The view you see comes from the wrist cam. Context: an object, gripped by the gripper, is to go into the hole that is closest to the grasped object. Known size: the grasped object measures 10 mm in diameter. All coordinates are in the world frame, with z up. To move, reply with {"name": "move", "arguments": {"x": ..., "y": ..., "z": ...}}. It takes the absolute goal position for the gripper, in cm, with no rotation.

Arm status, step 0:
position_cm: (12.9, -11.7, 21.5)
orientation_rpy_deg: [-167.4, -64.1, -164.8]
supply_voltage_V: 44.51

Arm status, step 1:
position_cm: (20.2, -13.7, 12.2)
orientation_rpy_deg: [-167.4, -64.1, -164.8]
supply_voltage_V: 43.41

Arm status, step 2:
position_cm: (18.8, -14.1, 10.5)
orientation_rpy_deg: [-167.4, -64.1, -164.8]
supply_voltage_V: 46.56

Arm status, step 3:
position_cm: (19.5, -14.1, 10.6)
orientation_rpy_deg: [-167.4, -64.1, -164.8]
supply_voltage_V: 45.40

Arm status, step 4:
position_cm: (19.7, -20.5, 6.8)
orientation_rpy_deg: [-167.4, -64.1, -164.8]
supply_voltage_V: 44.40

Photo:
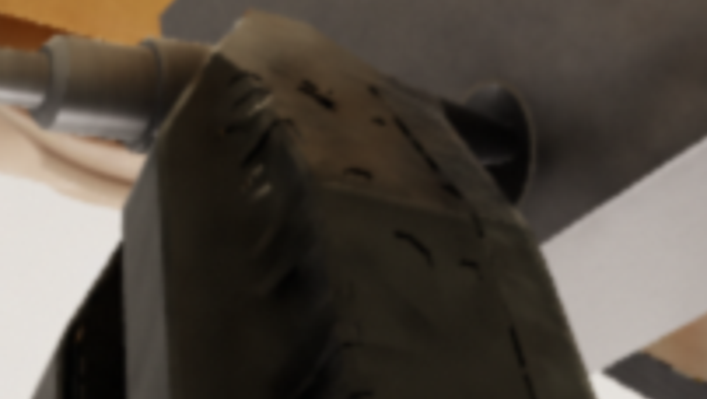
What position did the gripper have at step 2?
(18.8, -14.1, 10.5)
